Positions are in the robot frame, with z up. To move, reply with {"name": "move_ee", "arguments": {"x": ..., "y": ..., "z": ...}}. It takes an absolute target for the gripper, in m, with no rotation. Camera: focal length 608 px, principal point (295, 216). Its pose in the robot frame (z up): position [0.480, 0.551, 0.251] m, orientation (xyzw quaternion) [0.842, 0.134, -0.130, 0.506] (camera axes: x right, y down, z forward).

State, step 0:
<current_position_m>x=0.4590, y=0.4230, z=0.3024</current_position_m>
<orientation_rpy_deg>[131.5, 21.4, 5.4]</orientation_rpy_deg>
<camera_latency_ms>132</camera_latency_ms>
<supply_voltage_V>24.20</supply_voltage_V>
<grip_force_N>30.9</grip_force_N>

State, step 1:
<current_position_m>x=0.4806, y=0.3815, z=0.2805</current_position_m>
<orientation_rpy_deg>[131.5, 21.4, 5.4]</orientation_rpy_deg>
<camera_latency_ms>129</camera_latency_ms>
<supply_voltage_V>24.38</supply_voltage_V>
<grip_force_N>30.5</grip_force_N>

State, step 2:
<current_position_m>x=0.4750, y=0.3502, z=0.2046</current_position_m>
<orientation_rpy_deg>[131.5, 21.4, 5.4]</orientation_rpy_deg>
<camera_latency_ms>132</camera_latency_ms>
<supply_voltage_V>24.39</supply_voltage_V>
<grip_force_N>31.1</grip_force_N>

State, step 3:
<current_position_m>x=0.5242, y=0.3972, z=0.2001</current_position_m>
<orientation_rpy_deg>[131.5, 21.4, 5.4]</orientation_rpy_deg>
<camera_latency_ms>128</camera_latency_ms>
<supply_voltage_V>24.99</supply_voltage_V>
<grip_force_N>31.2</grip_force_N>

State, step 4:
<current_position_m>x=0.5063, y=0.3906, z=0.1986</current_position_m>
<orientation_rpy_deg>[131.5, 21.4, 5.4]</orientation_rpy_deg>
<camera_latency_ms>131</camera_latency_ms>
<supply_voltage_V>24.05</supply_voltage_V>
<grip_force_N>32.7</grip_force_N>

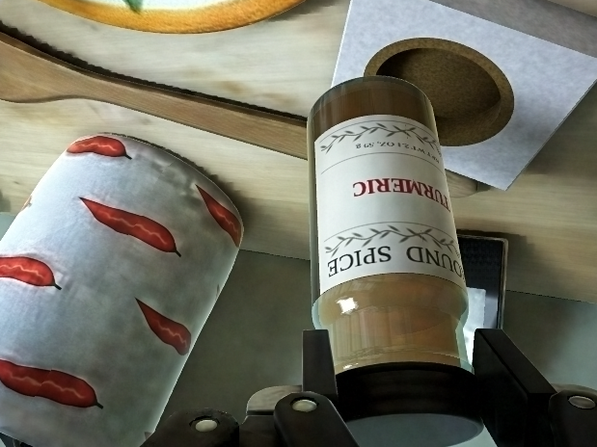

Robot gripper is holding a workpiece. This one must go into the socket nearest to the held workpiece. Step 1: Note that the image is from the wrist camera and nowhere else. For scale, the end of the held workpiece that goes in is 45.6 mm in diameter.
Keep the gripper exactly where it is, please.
{"name": "move_ee", "arguments": {"x": 0.5063, "y": 0.3906, "z": 0.1986}}
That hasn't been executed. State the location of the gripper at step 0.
x=0.4590, y=0.4230, z=0.3024
